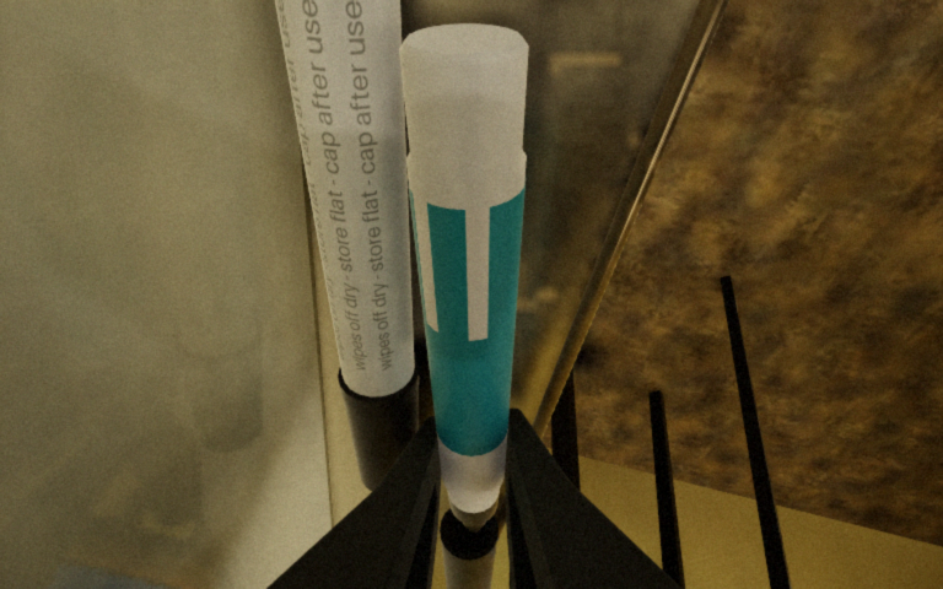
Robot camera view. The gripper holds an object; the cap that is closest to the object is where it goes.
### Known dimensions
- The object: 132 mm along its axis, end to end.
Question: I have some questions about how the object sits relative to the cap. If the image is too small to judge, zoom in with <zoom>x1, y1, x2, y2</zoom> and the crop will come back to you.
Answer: <zoom>390, 449, 530, 589</zoom>
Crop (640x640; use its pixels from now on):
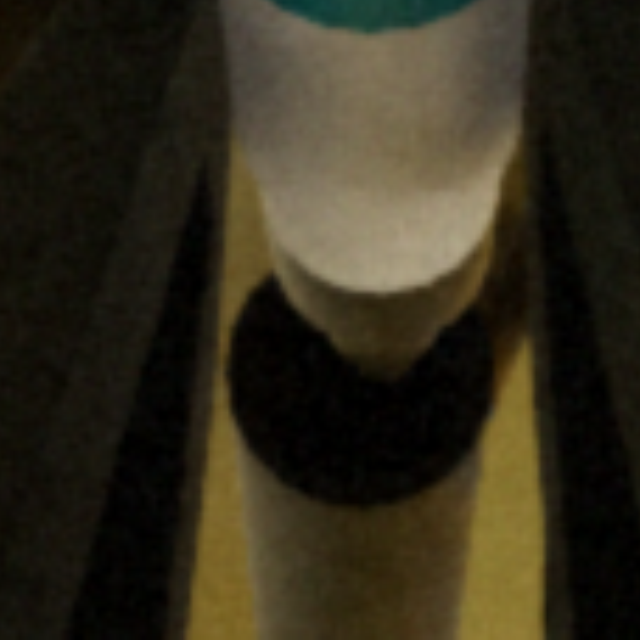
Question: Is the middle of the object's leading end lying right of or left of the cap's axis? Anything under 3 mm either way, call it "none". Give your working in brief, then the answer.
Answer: Leading end at (383, 364), cap at (360, 365)
Gap along the axis ≈ 1.2 mm
Pushed straight in, it lands at (383, 373)
Its miss has a component of 23.2 px right
Scale that way ≈ 15.21 px/mm
Offset = 23.2 / 15.21 = 1.5 mm
Answer: none
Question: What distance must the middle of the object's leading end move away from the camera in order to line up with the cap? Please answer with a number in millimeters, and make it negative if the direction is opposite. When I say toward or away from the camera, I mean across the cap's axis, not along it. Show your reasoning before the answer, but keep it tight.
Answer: Leading end at (383, 364), cap at (360, 365)
Gap along the axis ≈ 1.2 mm
Pushed straight in, it lands at (383, 373)
Its miss has a component of 7.2 px towards the camera
Scale that way ≈ 15.37 px/mm
Offset = 7.2 / 15.37 = 0.5 mm
Answer: 0.5
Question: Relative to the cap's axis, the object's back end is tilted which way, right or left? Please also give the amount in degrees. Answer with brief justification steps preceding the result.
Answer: Leading end at (383, 364)
30 mm back along its center line: (379, 145)
If it were straight, that would be at (390, 107)
The difference has a component of 11.0 px left
At about 17.76 px/mm, that's 11.0 / 17.76 = 0.6 mm
Its back end leans asin(0.6 / 30) = 1° that way, so its leading end points right
Answer: Left, 1 degree
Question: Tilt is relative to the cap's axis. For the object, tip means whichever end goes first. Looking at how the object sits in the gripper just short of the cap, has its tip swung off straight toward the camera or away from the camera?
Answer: Its tip has swung 4° away from the camera.
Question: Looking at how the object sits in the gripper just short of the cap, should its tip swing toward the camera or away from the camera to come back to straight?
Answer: Its tip should swing 4° toward the camera.
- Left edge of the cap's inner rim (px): (251, 362)
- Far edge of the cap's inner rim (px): (362, 259)
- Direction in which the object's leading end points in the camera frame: [0.01, 0.74, 0.67]
